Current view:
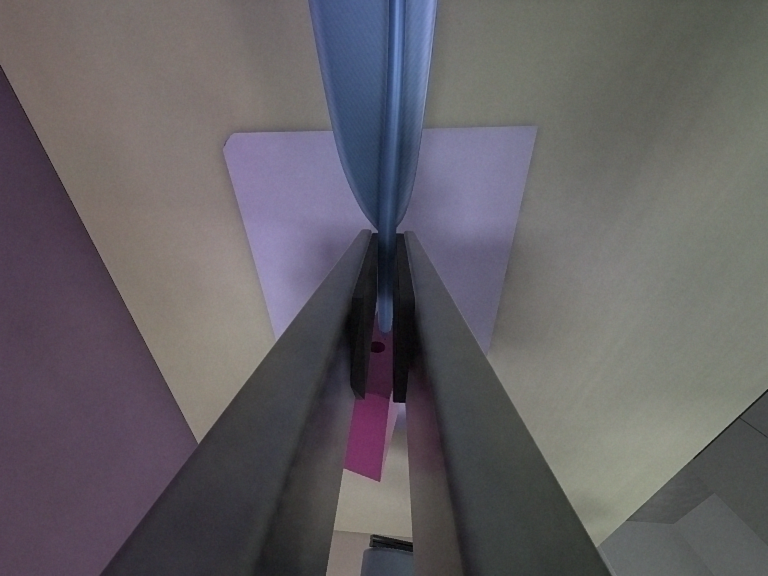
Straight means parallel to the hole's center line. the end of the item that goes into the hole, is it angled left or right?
right
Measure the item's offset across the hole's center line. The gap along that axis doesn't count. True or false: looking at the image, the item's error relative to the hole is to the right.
True
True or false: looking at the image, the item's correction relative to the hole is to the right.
False
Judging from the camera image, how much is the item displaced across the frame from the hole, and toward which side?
3.9 mm toward the right
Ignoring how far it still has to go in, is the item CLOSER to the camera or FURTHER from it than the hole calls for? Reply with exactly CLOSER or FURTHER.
FURTHER
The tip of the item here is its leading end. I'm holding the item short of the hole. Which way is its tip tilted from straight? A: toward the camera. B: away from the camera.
B
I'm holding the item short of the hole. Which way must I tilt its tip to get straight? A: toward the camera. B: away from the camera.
A
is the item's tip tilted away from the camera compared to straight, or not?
yes
